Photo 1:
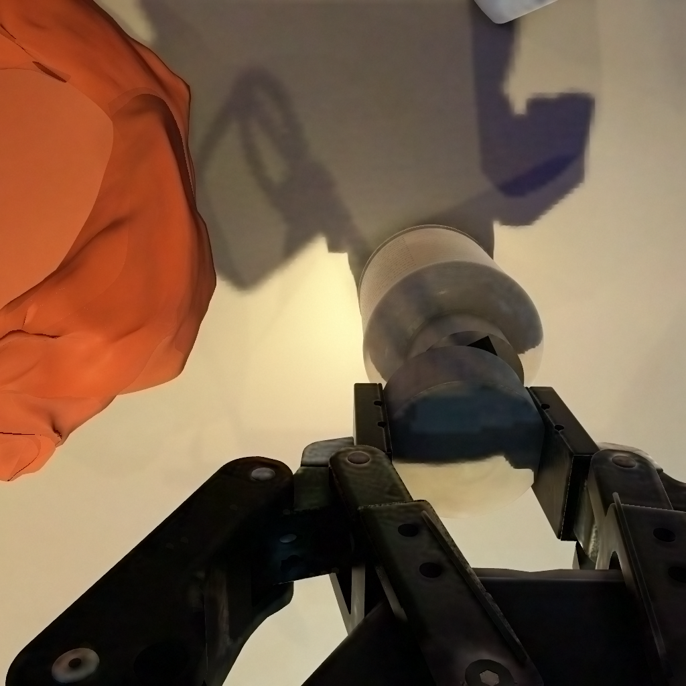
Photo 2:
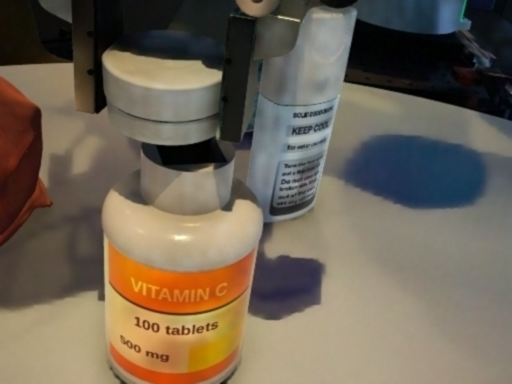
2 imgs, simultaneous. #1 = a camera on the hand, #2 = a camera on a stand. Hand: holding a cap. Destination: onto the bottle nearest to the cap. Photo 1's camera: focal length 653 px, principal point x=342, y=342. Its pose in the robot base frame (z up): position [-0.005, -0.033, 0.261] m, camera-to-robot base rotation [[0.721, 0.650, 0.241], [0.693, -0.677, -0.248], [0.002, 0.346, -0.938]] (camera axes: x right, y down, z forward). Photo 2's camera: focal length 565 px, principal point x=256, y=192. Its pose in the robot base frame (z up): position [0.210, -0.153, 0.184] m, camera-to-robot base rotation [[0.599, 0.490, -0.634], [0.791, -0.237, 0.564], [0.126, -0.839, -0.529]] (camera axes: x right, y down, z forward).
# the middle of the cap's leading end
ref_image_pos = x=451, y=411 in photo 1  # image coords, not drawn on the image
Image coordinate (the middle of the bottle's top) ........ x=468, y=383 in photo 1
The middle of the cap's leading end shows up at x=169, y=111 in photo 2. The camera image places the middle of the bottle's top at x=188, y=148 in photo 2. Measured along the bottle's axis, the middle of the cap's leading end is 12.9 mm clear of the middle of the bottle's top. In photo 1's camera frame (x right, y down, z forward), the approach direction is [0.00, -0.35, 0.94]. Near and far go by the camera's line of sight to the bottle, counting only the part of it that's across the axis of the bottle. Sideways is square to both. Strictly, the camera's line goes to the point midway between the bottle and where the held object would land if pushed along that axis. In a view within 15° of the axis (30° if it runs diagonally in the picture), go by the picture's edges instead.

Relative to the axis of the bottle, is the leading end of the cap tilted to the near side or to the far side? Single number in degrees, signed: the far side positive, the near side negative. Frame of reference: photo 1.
-5.2
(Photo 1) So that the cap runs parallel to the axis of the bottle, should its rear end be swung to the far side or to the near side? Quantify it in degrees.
near side, 5.2 degrees
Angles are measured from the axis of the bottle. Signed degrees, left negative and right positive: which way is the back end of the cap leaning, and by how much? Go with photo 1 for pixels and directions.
-2.8°
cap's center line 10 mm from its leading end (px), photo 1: x=457, y=432
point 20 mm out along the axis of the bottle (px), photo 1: x=482, y=415
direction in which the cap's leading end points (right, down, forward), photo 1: [0.01, -0.44, 0.90]
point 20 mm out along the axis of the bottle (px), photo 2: x=192, y=91
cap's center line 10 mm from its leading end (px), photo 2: x=170, y=83
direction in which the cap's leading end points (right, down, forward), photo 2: [-0.10, 0.78, 0.61]
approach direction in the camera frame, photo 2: [-0.13, 0.84, 0.53]
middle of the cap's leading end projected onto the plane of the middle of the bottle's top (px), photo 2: x=168, y=147
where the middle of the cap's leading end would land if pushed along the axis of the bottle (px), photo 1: x=444, y=390
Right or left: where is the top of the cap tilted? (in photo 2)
left
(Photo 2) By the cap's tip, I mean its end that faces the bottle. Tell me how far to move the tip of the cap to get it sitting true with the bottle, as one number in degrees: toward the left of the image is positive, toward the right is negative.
1.9°
